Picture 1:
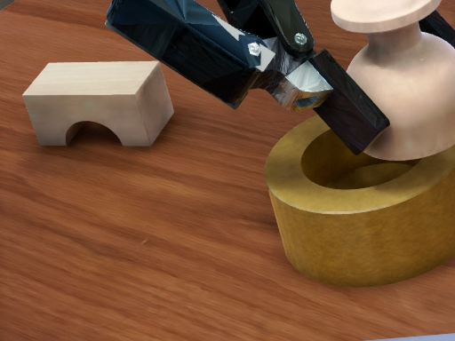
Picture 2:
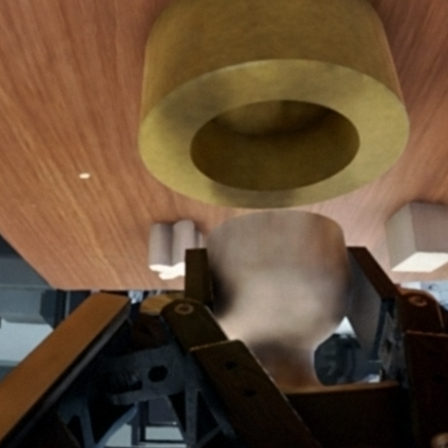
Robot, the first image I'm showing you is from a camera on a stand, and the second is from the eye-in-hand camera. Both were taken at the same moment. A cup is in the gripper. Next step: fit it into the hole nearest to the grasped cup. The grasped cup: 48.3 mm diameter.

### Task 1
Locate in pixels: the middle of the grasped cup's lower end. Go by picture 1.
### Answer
(414, 127)
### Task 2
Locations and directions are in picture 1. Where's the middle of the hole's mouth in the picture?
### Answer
(363, 152)
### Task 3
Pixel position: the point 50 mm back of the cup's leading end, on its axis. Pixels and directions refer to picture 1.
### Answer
(388, 12)
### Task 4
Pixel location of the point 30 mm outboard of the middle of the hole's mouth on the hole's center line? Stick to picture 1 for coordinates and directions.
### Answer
(348, 88)
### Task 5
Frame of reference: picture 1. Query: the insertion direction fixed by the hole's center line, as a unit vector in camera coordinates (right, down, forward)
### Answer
[0.23, 0.82, 0.53]
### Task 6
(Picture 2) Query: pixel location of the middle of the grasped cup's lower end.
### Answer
(274, 240)
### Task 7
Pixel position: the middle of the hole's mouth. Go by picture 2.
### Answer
(275, 151)
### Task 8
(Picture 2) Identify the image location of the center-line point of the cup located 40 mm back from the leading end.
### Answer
(281, 360)
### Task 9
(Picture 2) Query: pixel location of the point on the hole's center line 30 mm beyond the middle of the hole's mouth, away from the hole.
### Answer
(282, 245)
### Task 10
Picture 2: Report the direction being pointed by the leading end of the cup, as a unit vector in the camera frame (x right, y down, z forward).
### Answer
[-0.01, -0.90, 0.44]
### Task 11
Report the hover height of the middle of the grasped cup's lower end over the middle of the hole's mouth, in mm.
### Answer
17.1 mm
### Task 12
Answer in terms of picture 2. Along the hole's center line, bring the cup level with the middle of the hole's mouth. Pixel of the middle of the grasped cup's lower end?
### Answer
(271, 194)
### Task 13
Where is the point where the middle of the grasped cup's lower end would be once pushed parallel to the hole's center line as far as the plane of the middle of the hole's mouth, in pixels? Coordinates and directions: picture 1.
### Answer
(422, 164)
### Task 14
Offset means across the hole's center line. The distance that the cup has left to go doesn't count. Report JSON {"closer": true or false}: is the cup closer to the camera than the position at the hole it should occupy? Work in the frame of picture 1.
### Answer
{"closer": true}
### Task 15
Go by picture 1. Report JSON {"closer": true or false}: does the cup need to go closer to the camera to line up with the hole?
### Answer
{"closer": false}
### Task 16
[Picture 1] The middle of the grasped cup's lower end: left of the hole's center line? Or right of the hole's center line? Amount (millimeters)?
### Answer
Right, 21.3 mm
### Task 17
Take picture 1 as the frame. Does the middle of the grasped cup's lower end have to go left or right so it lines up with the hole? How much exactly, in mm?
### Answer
Left, 21.3 mm
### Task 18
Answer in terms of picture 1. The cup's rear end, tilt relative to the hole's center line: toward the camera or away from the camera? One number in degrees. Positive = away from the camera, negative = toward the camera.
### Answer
+1
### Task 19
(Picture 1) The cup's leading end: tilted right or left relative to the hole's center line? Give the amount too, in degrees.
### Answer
Right, 1°
